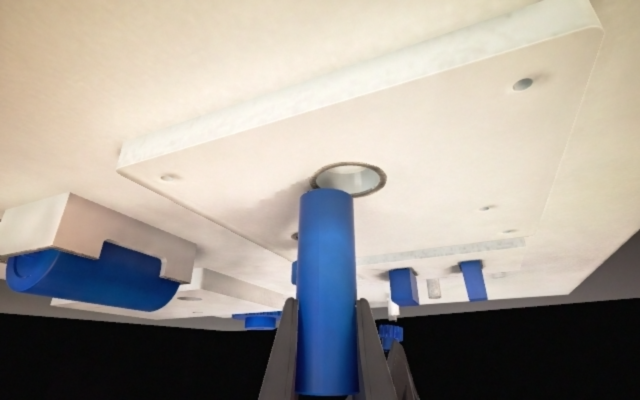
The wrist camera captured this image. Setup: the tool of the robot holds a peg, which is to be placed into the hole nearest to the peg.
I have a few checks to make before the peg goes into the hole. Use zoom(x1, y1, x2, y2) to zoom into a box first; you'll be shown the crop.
zoom(140, 50, 490, 400)
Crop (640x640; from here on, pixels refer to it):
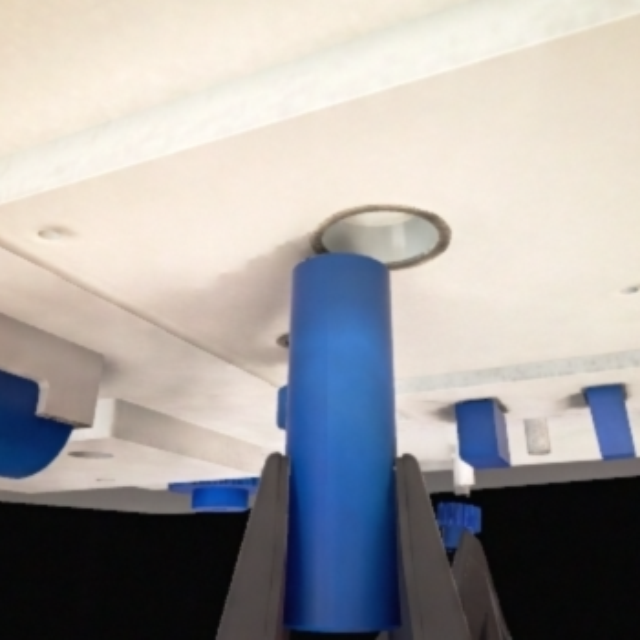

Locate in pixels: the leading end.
x=340, y=272

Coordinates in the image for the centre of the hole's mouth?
x=379, y=241

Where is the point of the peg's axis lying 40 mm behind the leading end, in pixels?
x=341, y=547

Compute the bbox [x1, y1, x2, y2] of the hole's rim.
[321, 211, 438, 266]

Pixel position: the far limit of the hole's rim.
x=378, y=266

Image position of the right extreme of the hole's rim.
x=438, y=239

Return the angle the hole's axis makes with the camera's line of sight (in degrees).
62°

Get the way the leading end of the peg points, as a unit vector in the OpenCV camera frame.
[0.01, -0.91, 0.42]

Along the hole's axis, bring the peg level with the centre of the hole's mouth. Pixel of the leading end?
x=340, y=246

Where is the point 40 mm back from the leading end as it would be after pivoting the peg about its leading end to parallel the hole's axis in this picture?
x=343, y=547

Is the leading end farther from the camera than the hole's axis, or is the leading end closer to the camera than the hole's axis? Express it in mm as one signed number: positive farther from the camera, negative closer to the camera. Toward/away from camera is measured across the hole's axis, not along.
+1.4

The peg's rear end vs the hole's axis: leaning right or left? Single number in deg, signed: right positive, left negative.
0

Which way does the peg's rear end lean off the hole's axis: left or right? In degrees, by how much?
0°
